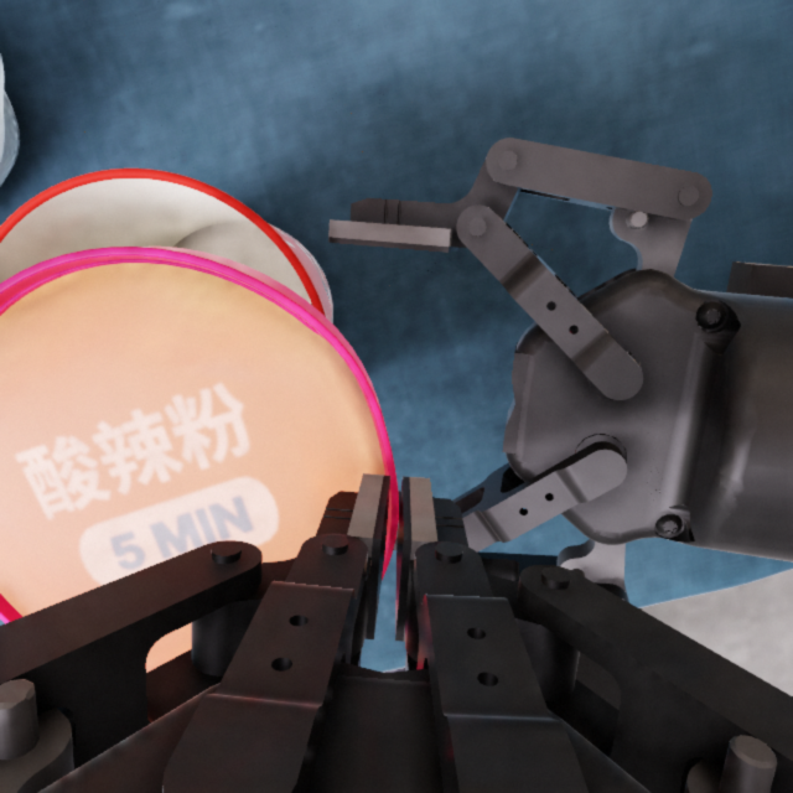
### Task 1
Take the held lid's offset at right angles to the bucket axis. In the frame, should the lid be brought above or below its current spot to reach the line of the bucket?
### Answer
Above
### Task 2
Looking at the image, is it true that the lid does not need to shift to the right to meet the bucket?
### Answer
Yes
